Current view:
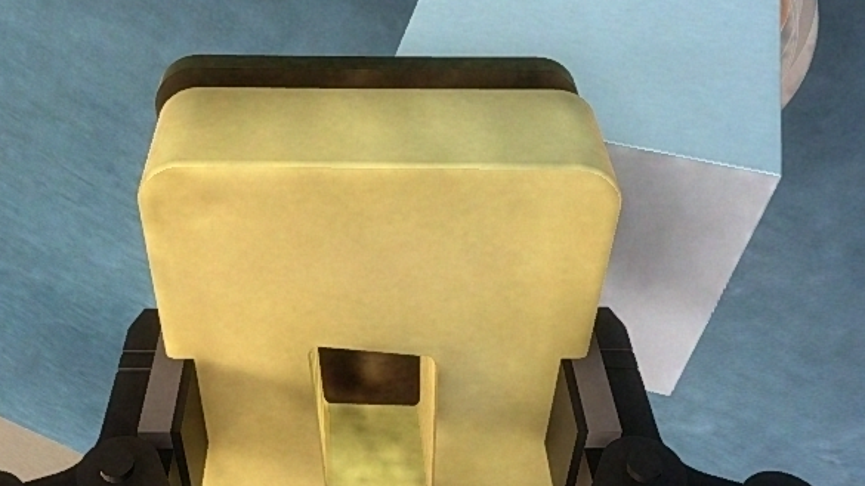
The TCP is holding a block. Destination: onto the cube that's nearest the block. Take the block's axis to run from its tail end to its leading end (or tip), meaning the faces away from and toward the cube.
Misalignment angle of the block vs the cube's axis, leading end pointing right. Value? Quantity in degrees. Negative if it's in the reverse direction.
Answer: -15
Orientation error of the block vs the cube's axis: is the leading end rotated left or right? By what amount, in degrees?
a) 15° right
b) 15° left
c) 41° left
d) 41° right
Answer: b
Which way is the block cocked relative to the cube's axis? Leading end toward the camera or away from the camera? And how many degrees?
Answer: 11° away
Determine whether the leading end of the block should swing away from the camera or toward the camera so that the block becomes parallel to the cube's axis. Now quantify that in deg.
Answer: 11° toward
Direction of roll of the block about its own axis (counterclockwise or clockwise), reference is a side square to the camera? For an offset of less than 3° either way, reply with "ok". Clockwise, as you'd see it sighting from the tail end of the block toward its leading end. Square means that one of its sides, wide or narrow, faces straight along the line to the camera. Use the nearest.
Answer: ok
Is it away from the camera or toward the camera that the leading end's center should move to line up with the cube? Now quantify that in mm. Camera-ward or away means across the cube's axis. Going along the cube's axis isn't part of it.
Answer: 3.8 mm toward
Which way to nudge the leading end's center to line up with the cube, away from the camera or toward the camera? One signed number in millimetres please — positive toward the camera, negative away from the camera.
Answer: 3.8
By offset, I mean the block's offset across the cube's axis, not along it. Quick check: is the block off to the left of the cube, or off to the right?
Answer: It's off to the left.
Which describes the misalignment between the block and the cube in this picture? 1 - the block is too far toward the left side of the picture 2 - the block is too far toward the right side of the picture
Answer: 1
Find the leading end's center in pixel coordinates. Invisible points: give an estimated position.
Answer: (366, 298)
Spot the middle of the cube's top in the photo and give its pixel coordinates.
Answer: (538, 263)
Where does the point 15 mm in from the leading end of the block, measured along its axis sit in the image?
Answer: (367, 354)
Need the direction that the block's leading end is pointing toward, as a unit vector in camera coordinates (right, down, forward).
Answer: [0.01, -0.64, 0.76]
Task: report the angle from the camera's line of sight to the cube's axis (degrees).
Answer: 49
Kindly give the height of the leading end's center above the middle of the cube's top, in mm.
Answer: 17.6
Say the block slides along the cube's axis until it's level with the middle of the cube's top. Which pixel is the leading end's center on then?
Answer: (389, 233)
